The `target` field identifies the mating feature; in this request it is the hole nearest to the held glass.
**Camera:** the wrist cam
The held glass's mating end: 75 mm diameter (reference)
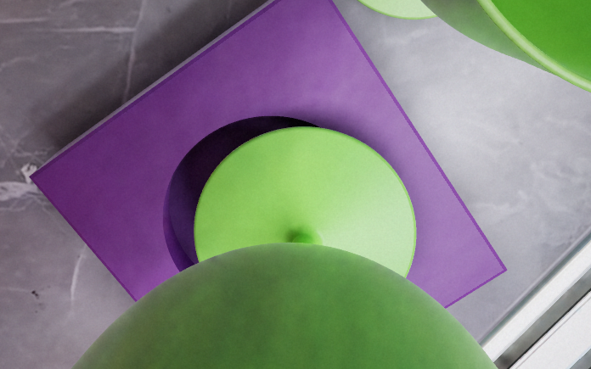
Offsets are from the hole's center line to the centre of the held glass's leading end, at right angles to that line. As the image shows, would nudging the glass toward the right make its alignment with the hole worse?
Yes
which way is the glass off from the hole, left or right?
right
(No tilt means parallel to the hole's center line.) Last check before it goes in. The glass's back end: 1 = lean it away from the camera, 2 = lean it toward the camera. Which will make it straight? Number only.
1
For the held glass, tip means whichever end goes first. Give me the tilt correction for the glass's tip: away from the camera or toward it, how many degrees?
Toward the camera, 3°
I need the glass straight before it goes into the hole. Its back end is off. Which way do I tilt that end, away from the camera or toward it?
Away from the camera.
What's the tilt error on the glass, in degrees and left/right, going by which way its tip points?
5° right
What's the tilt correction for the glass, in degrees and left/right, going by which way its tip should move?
5° left
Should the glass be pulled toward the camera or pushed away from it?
pulled
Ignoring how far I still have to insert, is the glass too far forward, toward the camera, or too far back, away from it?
It's too far back.
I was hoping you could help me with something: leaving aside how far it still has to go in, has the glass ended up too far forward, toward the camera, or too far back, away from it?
back
